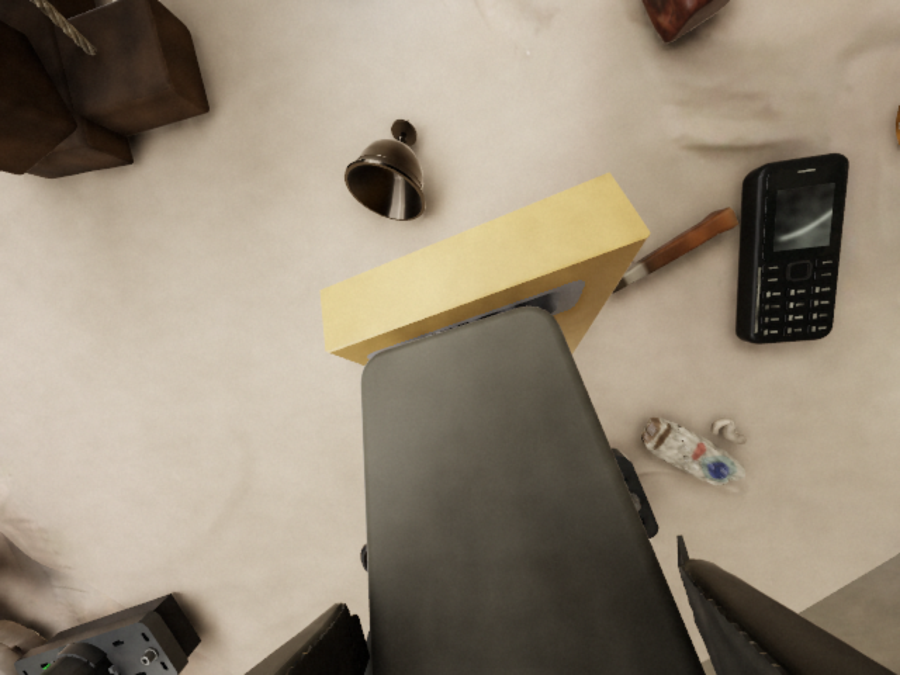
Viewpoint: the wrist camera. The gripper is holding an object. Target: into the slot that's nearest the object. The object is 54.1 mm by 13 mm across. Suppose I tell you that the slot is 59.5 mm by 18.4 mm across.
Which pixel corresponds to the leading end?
(452, 335)
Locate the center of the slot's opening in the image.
(473, 330)
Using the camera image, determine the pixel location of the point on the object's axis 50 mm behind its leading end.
(498, 553)
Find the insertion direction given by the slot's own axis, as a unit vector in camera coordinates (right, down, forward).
[-0.25, -0.90, 0.36]
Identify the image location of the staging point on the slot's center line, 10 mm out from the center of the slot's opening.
(482, 357)
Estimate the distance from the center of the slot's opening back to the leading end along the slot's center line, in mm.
6 mm
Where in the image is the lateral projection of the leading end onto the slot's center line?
(478, 347)
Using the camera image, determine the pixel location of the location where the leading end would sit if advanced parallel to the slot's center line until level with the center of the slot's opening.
(446, 316)
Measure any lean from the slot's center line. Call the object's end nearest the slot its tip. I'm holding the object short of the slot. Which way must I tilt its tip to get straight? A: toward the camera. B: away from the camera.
A
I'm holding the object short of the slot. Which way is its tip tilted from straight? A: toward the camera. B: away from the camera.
B
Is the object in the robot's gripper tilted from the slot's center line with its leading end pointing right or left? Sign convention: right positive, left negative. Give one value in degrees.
3.1
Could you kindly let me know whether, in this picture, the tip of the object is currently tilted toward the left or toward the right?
The tip is tilted toward the right.
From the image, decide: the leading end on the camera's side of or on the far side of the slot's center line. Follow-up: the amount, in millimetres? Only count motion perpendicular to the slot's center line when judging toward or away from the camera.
Camera's side, 17 mm
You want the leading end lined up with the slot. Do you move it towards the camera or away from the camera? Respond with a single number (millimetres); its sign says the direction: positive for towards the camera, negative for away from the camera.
-17
